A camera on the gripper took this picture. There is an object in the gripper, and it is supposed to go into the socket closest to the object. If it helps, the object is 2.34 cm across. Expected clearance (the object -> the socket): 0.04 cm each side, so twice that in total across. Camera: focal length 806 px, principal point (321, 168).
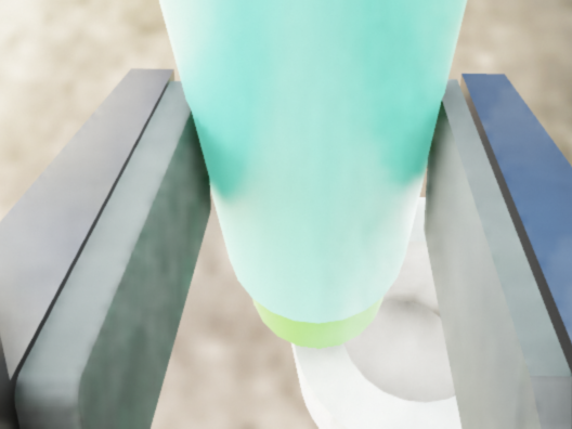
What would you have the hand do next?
Swing the object's upper end 6° toward the bottom of the picture, pivoting on its lower end. Move the object 15.3 mm to the right and 4.9 mm toward the bottom of the picture. Then slide it straight in.
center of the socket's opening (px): (420, 318)
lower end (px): (317, 285)
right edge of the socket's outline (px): (501, 318)
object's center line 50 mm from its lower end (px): (315, 105)
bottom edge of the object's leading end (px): (317, 350)
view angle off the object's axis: 20°

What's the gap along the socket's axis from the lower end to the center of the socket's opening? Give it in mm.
Unclear from nearly end-on: probably 0 to 7 mm. A look from the side would help.
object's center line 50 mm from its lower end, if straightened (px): (313, 151)
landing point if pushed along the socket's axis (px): (317, 286)
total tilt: 6°
